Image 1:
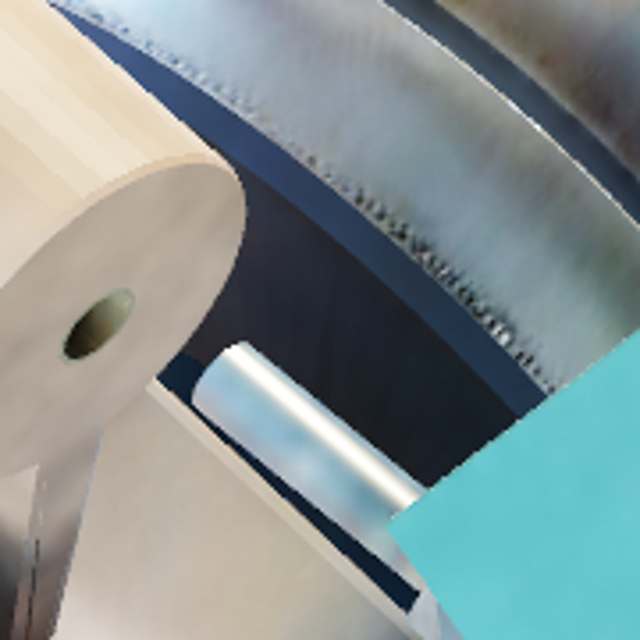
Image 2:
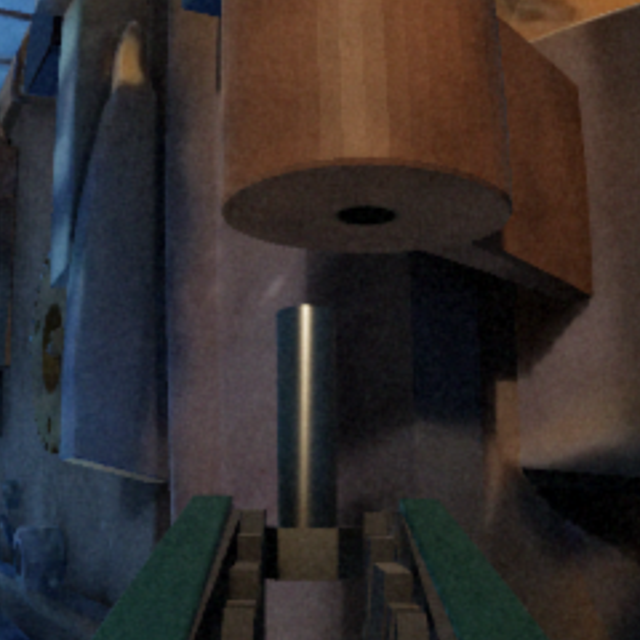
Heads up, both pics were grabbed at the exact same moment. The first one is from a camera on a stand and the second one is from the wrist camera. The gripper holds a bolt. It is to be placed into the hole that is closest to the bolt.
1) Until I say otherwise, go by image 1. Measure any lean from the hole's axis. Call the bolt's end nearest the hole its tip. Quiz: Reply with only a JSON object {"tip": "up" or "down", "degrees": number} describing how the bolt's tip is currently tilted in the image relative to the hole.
{"tip": "down", "degrees": 3}

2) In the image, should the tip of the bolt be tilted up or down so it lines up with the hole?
up

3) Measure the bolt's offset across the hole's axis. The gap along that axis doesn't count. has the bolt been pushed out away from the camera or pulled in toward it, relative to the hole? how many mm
pulled in toward the camera, 7.5 mm

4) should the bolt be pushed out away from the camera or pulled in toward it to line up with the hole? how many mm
pushed out away from the camera, 7.5 mm
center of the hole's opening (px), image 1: (97, 326)
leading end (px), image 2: (305, 312)
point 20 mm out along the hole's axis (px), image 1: (289, 499)

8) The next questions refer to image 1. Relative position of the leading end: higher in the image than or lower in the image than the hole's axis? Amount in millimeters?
higher, 3.4 mm
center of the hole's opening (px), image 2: (366, 215)
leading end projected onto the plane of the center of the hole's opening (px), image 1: (97, 264)
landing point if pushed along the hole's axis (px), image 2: (304, 201)
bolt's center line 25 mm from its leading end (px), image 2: (308, 555)
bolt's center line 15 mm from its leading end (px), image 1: (380, 506)
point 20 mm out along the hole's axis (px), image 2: (368, 391)
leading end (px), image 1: (221, 375)

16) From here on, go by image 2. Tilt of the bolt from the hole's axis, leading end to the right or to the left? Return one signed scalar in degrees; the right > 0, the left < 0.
-1
